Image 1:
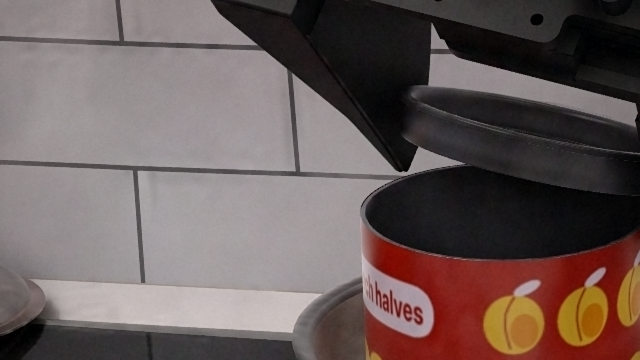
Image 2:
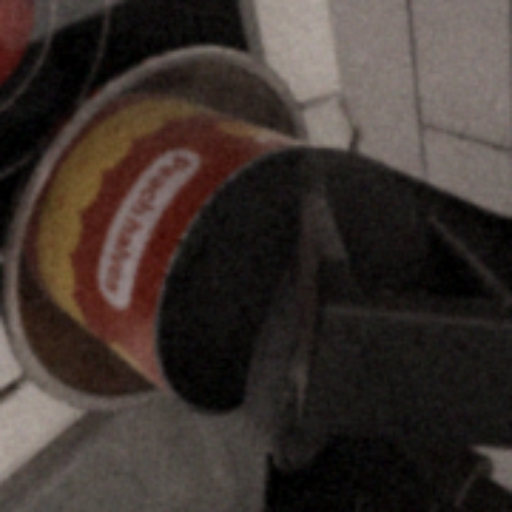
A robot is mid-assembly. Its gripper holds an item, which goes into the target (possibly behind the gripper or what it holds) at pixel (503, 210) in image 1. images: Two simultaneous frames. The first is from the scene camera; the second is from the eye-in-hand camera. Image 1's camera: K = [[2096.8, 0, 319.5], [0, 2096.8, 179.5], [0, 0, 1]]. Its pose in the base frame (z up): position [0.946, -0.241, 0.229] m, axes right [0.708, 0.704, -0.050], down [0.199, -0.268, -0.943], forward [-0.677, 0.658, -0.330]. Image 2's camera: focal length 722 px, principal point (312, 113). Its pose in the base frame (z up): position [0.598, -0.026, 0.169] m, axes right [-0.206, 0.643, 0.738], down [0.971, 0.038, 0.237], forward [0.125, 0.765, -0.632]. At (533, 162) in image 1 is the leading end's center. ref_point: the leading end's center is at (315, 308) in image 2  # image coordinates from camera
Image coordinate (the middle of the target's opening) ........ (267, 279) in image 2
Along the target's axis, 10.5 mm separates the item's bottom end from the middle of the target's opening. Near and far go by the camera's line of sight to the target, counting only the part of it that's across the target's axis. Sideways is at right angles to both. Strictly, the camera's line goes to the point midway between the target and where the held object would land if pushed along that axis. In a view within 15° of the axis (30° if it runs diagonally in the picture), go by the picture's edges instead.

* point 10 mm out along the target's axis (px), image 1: (502, 168)
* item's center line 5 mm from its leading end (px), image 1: (538, 140)
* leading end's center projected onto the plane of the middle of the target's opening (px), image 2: (282, 290)
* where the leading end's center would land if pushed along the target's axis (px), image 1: (534, 206)
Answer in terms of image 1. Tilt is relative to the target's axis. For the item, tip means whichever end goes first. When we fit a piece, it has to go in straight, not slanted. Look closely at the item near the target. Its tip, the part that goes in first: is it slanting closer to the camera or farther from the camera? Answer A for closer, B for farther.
A
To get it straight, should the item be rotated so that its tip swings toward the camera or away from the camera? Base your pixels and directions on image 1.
Away from the camera
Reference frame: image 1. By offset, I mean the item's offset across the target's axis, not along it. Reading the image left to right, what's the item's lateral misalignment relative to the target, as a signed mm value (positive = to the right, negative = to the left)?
+6.8 mm
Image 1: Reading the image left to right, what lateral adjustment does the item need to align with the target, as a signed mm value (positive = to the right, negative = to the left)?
-6.8 mm
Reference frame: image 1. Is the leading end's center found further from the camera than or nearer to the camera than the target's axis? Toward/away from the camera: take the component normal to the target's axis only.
further
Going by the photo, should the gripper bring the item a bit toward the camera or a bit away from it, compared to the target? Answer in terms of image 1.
A bit toward the camera, 2.2 mm.
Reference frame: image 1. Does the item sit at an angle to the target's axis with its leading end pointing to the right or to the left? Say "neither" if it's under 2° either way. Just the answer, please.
left
